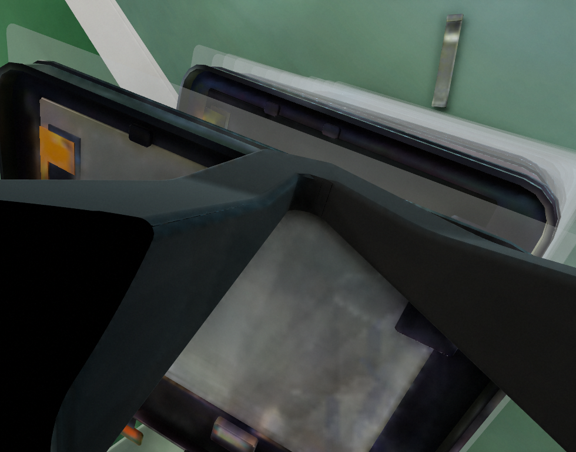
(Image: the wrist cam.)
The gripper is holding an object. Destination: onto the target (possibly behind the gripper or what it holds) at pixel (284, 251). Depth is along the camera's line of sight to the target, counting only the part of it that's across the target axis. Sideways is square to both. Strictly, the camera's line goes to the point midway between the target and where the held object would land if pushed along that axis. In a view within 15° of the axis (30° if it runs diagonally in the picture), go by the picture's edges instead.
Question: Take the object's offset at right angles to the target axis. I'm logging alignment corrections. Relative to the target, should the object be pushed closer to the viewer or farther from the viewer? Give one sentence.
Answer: It should be pushed closer to the viewer.

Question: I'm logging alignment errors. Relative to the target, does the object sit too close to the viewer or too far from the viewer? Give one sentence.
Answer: It sits too far from the viewer.

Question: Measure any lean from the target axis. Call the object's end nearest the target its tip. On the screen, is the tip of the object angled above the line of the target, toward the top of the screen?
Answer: Yes

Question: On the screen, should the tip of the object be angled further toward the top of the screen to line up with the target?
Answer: No

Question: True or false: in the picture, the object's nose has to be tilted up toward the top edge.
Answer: False

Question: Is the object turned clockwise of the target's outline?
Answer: Yes.

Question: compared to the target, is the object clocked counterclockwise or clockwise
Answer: clockwise

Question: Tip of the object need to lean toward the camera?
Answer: Yes

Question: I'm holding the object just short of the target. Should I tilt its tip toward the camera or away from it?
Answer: Toward the camera.

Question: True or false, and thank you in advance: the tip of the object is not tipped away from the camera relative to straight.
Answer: False

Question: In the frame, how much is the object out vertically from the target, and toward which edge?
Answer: 5.9 mm, toward the bottom edge

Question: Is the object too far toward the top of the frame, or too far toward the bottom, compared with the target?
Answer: Too far toward the bottom

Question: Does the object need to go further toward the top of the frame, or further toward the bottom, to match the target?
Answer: Further toward the top
